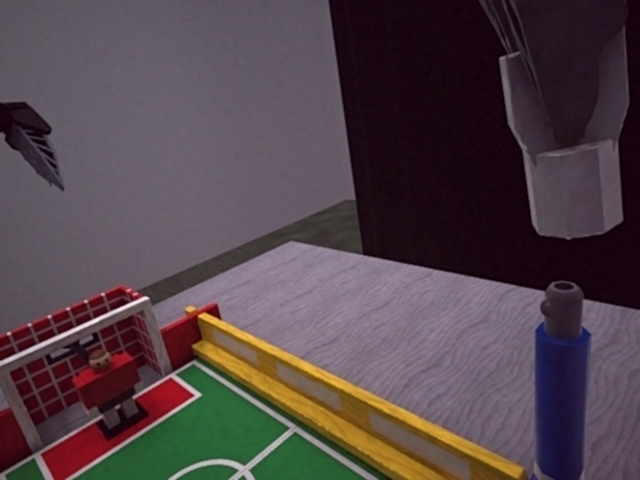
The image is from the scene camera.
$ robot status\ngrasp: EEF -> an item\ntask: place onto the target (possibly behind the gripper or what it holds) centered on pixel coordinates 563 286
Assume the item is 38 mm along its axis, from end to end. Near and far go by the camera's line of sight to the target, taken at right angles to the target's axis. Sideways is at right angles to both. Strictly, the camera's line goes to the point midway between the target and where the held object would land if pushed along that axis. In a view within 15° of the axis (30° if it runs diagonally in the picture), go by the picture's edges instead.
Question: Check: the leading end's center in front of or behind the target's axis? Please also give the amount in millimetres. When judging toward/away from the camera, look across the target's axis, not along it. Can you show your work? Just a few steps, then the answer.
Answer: Leading end at (575, 223), target at (563, 286)
Gap along the axis ≈ 19.1 mm
Pushed straight on, it lands at (572, 300)
Its miss has a component of 13.5 px toward the viewer
Scale that way ≈ 1.91 px/mm
Offset = 13.5 / 1.91 = 7.1 mm
Answer: In front, 7.1 mm

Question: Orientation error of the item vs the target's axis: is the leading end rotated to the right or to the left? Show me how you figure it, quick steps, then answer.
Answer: Leading end at (575, 223)
10 mm back along its center line: (570, 179)
If it were straight, that would be at (576, 179)
The difference has a component of 6.1 px to the left
At about 5.43 px/mm, that's 6.1 / 5.43 = 1.1 mm
Its upper end leans asin(1.1 / 10) = 6° that way, so its leading end points to the right
Answer: Right

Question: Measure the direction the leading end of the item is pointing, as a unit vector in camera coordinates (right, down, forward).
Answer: [0.27, 0.91, 0.30]

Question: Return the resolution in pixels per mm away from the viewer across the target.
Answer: 1.8

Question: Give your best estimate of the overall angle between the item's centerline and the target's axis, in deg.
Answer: 7°
